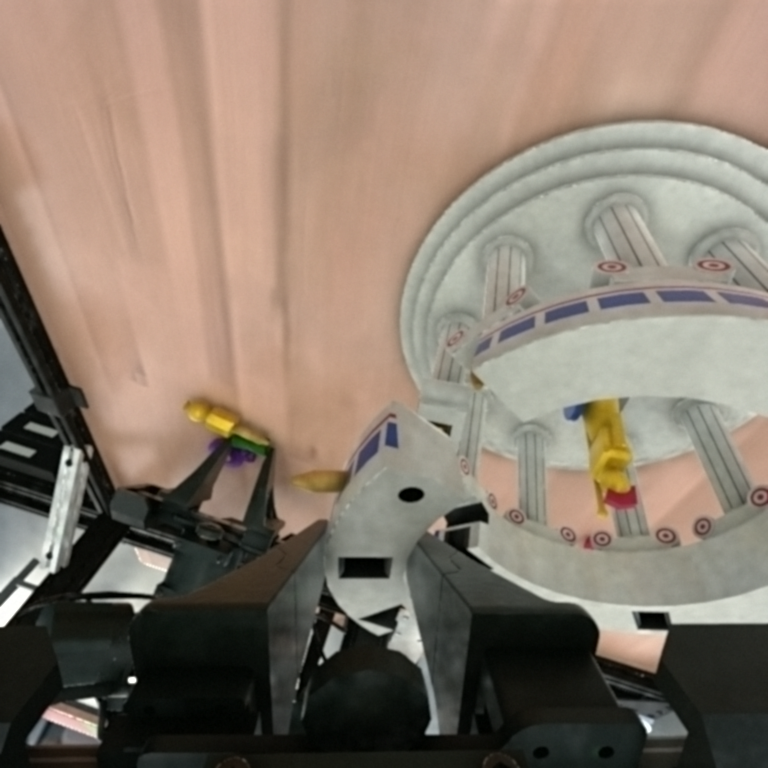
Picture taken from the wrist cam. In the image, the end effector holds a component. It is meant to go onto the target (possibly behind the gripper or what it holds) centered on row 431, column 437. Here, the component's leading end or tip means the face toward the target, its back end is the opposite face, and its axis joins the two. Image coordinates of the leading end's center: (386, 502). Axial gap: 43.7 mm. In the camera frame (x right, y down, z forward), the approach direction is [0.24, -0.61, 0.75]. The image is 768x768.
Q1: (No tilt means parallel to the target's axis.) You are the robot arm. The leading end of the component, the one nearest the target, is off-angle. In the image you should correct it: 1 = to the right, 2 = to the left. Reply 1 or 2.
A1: 1
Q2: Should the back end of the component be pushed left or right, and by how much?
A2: Left, 15.2°
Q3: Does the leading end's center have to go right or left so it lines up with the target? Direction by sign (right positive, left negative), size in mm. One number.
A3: +14.3
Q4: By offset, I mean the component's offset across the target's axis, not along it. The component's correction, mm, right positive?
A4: 14.3 mm
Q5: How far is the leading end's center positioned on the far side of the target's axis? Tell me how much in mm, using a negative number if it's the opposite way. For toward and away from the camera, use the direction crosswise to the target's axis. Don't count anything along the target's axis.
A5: +2.2
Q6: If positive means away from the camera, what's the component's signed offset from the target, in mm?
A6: +2.2 mm
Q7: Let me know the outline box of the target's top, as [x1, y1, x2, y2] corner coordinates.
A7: [411, 401, 468, 459]
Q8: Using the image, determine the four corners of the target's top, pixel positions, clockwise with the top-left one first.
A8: (417, 401), (468, 411), (456, 459), (411, 450)
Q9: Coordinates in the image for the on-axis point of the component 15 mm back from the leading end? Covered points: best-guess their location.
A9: (387, 537)
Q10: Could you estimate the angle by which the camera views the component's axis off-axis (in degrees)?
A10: 55.4
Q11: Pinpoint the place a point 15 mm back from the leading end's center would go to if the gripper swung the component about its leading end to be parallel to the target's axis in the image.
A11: (376, 535)
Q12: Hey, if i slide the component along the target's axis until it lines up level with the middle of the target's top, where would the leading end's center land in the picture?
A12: (407, 427)
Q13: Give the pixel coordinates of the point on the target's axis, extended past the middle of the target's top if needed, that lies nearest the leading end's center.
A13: (422, 509)
